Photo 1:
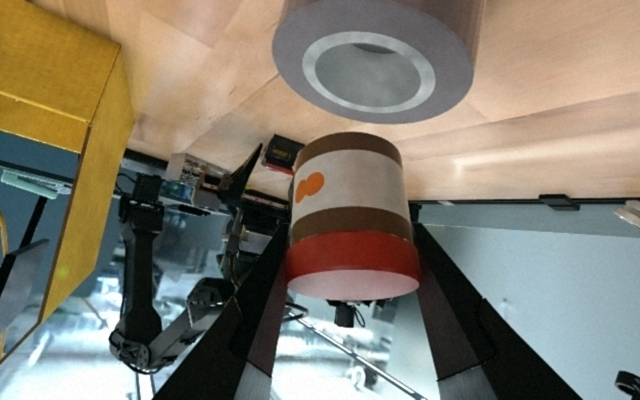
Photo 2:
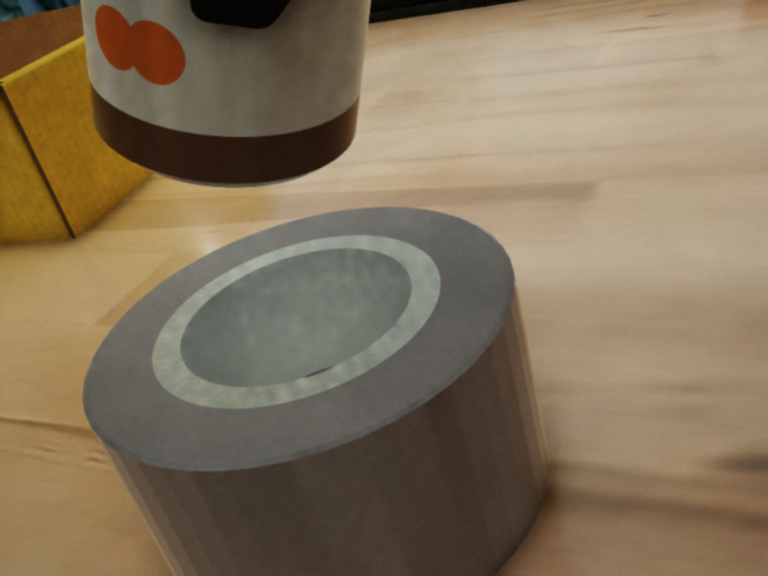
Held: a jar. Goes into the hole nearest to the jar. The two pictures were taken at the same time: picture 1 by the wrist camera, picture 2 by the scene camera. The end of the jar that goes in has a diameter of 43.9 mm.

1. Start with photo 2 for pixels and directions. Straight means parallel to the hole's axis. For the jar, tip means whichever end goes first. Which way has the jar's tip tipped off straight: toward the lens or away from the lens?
Away from the lens, by 14°.

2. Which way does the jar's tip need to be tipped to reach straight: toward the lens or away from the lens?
Toward the lens, by 14°.

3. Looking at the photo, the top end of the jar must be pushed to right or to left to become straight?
left
